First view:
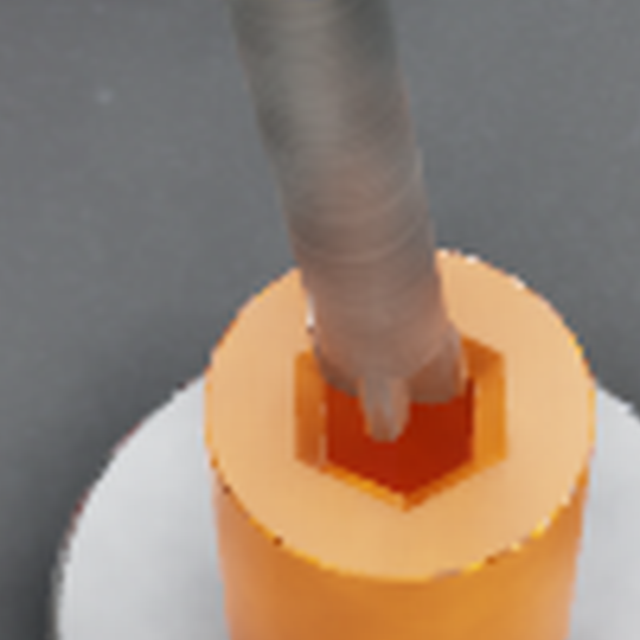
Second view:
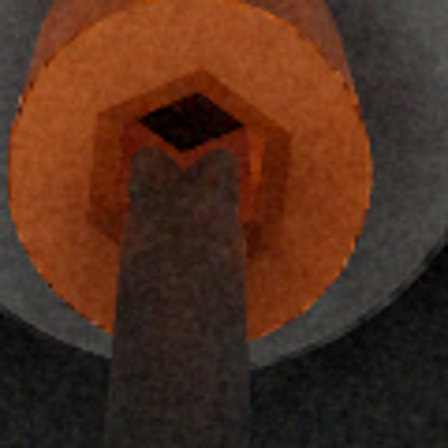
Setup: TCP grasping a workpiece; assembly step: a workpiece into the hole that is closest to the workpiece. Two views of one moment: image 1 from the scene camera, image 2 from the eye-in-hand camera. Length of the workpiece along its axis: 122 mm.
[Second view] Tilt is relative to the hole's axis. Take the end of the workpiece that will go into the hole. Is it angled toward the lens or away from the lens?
Toward the lens

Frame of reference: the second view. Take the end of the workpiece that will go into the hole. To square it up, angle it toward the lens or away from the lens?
Away from the lens

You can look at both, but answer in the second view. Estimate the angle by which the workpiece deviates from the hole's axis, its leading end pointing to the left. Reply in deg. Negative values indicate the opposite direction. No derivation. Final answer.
0

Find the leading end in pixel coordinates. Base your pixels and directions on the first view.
(397, 389)

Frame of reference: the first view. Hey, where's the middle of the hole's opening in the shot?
(401, 406)

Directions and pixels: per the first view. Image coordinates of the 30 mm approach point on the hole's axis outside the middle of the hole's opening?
(403, 156)

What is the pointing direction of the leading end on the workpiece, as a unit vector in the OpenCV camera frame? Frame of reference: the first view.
[-0.04, 0.38, 0.92]

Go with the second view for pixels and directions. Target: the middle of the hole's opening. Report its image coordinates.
(189, 179)

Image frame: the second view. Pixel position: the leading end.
(184, 187)

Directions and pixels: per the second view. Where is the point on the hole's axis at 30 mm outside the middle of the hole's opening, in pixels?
(189, 304)

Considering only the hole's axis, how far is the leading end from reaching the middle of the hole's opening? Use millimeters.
1.9 mm

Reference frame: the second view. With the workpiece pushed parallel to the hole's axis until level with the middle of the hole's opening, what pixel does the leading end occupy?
(184, 180)

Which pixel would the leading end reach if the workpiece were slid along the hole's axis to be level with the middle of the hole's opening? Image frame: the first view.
(396, 403)

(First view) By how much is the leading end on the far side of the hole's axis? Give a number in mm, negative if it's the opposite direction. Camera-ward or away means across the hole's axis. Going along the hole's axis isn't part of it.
0.2
